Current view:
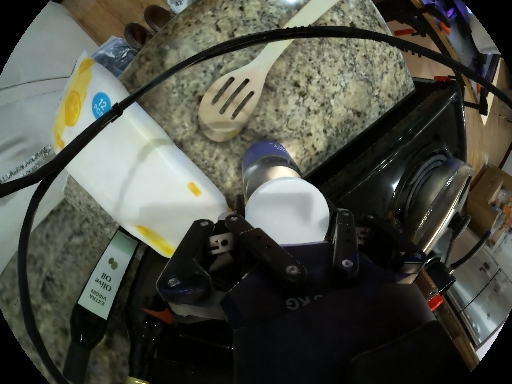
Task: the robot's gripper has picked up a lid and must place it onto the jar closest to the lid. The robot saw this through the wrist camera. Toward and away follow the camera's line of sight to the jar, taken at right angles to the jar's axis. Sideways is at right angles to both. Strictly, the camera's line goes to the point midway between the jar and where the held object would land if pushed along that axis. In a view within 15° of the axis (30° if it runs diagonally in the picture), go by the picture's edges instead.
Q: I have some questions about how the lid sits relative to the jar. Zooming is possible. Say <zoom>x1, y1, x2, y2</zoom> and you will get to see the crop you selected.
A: <zoom>200, 140, 360, 300</zoom>
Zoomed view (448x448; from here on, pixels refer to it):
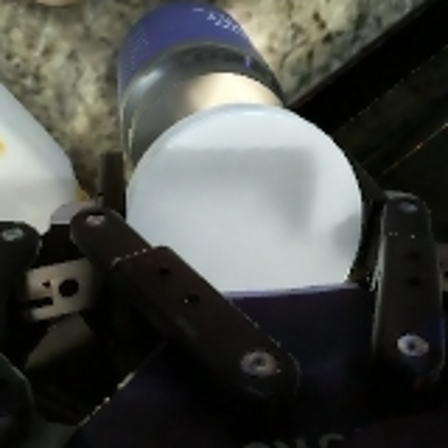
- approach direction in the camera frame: [-0.11, -0.50, 0.86]

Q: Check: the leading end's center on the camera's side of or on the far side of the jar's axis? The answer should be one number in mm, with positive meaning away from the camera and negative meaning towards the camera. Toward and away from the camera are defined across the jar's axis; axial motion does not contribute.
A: -4.0

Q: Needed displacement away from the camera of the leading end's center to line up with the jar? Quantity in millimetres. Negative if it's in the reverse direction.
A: 4.0
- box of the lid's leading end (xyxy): [122, 102, 349, 327]

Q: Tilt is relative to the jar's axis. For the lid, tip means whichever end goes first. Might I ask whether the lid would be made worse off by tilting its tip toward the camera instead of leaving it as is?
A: No

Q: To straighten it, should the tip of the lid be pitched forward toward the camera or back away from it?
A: The tip should be pitched forward toward the camera.
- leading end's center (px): (240, 222)
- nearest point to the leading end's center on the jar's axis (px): (244, 232)
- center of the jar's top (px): (214, 150)
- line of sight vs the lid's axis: 22 deg
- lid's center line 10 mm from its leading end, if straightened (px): (249, 245)
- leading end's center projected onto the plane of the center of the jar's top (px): (210, 141)
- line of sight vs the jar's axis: 33 deg
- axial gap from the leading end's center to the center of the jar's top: 45.1 mm
